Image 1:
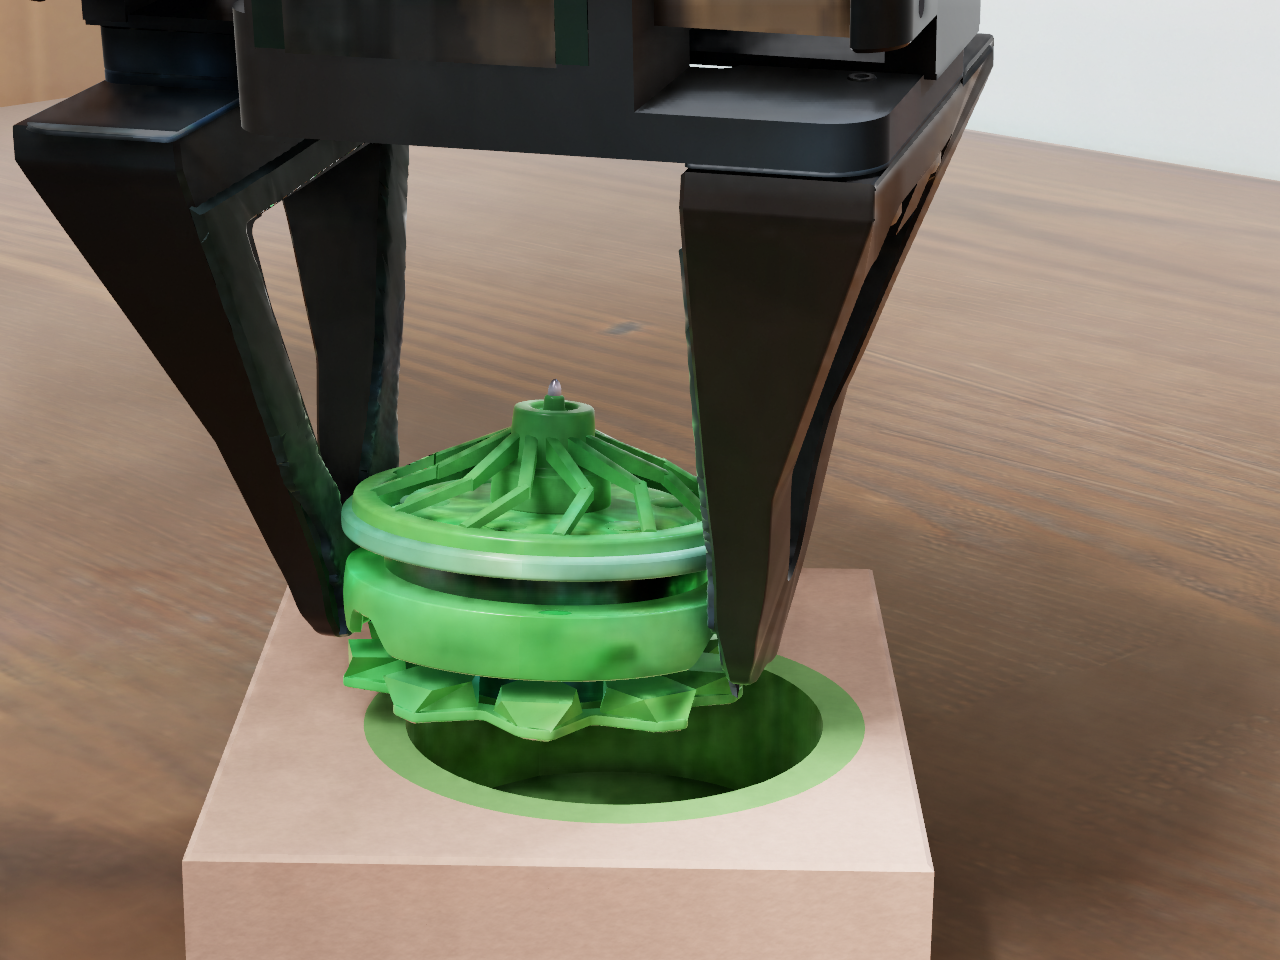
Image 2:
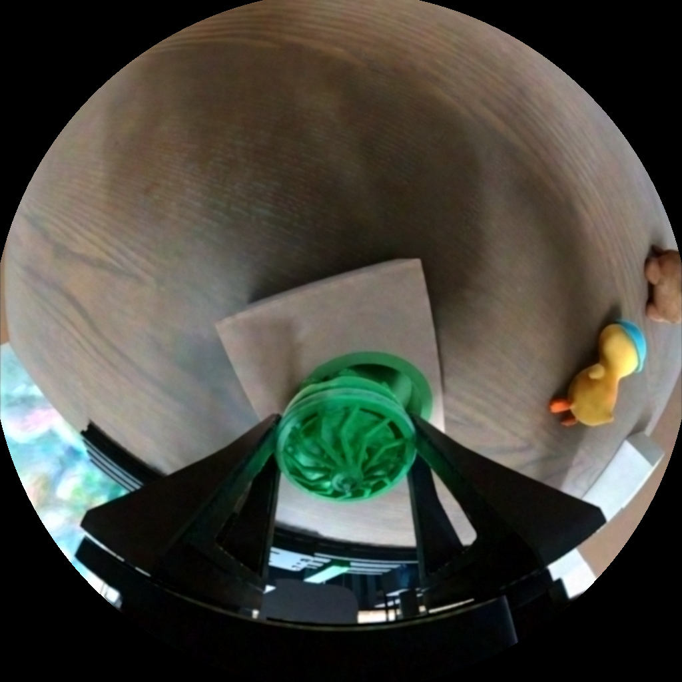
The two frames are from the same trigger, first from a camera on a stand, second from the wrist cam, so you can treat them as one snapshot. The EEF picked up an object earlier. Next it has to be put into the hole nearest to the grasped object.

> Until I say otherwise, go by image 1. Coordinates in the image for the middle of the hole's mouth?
(613, 718)
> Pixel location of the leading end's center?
(543, 683)
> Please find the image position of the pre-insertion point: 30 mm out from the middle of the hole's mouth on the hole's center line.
(616, 489)
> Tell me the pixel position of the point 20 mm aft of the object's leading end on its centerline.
(549, 527)
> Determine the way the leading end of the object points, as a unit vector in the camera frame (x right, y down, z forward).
[-0.04, 0.98, 0.21]
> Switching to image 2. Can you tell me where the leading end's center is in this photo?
(344, 423)
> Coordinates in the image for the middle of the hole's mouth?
(364, 416)
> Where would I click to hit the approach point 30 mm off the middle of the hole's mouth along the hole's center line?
(372, 467)
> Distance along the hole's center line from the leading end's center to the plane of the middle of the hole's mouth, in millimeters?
3.7 mm
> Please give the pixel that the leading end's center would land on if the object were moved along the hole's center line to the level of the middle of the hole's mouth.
(343, 417)
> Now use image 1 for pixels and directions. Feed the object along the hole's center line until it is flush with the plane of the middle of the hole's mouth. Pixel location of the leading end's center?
(543, 710)
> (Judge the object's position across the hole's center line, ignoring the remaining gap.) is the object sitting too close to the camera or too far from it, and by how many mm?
too far from the camera, 2.4 mm
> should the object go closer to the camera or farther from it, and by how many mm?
closer to the camera, 2.4 mm
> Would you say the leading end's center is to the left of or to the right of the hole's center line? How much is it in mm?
8.9 mm left
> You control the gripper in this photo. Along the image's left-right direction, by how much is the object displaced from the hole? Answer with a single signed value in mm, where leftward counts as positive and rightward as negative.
+8.9 mm
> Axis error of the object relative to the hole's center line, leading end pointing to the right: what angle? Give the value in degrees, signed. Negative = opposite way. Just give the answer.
-2
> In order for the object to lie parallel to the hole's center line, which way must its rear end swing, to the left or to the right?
Left
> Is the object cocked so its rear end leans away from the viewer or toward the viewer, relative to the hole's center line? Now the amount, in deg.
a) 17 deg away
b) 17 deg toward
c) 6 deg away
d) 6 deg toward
c
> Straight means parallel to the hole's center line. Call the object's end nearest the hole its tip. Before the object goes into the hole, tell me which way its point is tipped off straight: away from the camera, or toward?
Toward
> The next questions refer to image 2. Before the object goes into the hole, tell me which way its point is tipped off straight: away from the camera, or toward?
Away
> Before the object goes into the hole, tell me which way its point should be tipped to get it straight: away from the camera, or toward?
Toward
